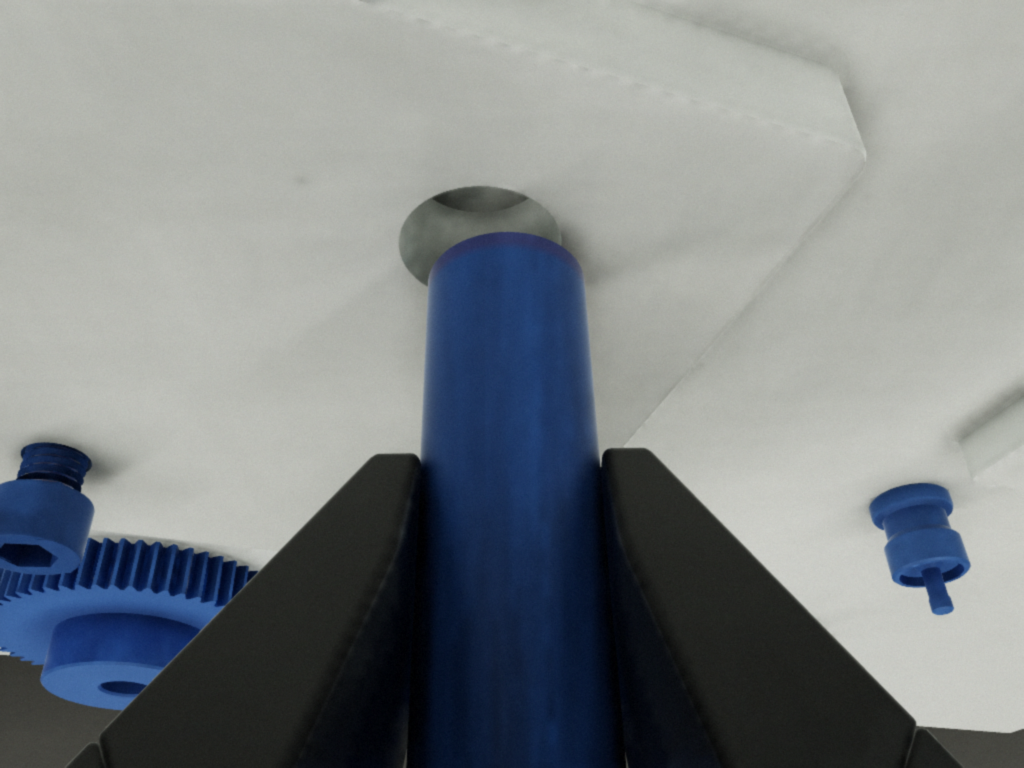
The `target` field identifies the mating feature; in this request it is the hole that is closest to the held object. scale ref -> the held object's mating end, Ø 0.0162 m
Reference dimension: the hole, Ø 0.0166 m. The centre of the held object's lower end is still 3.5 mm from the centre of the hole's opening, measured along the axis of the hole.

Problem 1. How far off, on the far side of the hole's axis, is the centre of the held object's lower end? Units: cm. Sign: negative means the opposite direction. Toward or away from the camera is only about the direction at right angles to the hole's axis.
0.16
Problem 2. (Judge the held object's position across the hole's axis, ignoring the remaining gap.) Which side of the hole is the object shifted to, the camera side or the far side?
The far side, 1.6 mm.
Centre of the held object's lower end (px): (506, 283)
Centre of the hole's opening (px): (480, 247)
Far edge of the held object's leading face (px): (506, 331)
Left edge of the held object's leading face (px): (428, 284)
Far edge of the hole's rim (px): (482, 300)
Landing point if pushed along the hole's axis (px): (505, 257)
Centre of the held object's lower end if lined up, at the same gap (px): (480, 273)
